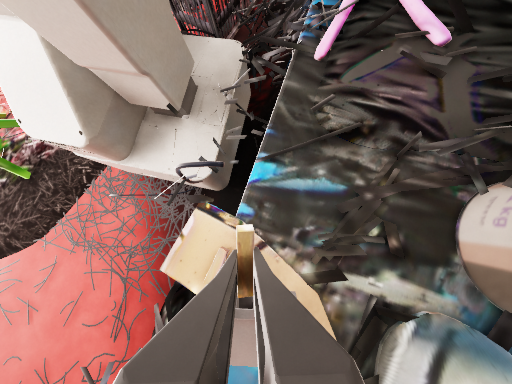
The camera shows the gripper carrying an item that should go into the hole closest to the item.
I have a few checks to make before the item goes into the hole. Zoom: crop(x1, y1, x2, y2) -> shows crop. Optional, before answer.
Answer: crop(180, 230, 290, 340)
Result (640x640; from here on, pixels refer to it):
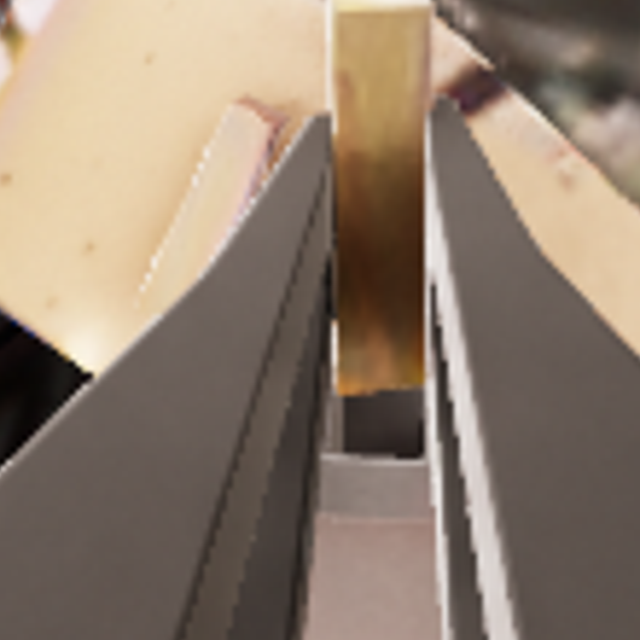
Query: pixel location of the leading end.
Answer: (379, 358)
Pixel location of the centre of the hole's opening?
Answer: (378, 414)
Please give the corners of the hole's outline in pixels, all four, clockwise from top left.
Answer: (337, 373), (427, 378), (423, 460), (325, 455)
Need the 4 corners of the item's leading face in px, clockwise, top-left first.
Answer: (333, 331), (419, 322), (430, 387), (335, 397)
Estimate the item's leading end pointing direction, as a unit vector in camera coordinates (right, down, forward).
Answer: [-0.01, 0.98, 0.19]
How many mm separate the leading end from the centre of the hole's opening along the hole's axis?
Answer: 11.2 mm
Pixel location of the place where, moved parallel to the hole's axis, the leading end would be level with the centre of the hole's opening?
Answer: (378, 426)
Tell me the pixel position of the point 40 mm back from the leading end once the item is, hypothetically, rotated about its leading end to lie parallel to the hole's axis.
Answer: (385, 75)
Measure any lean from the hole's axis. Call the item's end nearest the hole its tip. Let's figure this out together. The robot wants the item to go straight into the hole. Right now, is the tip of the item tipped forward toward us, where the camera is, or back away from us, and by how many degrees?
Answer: Forward toward us, 6 degrees.
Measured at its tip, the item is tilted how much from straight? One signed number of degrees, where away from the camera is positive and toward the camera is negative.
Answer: -6°
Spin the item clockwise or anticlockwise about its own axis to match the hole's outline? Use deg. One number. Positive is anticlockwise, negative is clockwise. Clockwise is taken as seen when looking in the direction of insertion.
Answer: -10
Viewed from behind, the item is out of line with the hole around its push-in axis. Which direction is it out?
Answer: Counterclockwise
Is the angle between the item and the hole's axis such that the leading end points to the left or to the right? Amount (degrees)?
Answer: right, 1°
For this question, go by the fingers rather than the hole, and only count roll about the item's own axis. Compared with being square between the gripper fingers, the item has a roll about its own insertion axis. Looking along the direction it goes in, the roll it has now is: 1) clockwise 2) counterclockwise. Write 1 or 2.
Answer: 2
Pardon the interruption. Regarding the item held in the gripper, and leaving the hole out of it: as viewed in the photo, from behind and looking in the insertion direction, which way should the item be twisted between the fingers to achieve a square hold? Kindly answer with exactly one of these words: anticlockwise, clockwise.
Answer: clockwise
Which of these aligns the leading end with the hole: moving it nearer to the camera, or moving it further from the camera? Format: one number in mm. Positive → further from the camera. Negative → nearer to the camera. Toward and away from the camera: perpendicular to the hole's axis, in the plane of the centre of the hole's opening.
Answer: 1.6
